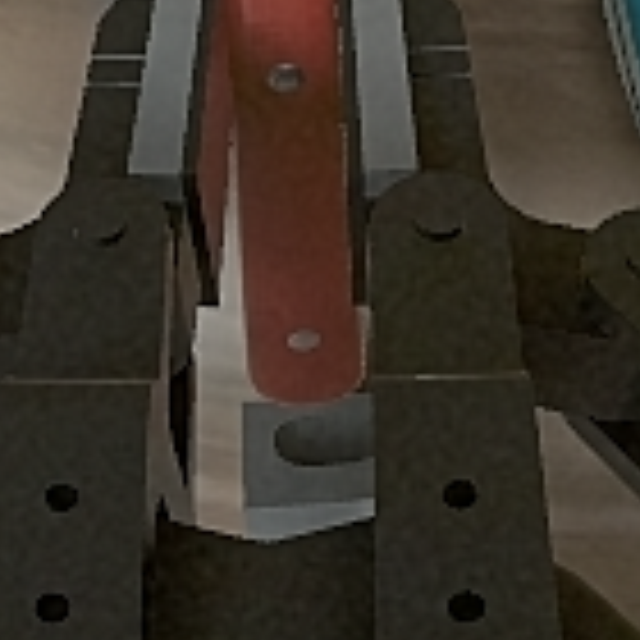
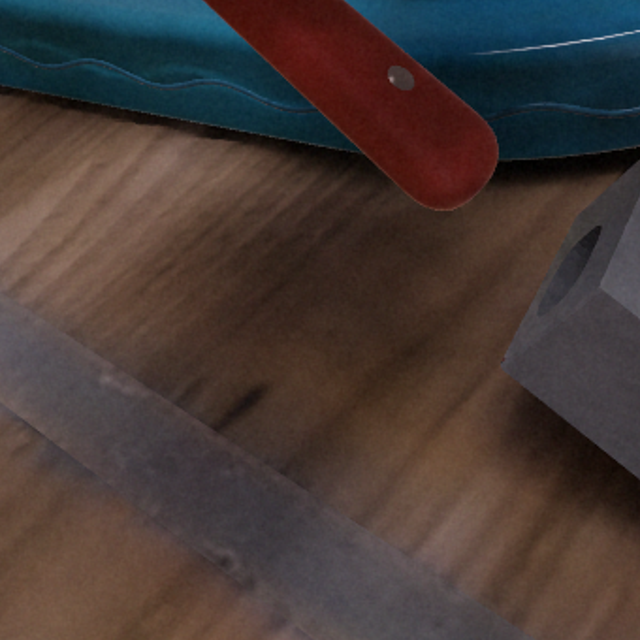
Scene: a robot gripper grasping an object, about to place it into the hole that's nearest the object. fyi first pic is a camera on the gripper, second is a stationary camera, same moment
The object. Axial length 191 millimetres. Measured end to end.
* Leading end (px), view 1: (307,391)
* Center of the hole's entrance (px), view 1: (330,438)
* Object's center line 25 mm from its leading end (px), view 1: (300,286)
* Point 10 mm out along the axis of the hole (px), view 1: (326,400)
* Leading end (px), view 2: (481,188)
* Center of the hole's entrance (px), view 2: (569,270)
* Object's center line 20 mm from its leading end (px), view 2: (376,92)
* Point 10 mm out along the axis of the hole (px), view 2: (514,227)
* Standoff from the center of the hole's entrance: 17.6 mm
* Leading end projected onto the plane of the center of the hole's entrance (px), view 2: (581,266)
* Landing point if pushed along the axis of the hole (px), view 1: (315,460)
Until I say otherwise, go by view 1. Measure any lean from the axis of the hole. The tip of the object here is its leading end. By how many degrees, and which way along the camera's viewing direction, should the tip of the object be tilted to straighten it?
5° toward the camera
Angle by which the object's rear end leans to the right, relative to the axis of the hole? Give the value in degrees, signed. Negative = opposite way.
1
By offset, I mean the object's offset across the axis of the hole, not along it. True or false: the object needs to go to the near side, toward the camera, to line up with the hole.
False
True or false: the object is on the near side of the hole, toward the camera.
True
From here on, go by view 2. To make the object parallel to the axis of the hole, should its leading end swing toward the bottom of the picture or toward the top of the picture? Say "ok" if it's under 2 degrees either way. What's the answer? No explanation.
Up
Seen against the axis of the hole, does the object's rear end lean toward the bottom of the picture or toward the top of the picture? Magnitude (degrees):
Up, 4 degrees
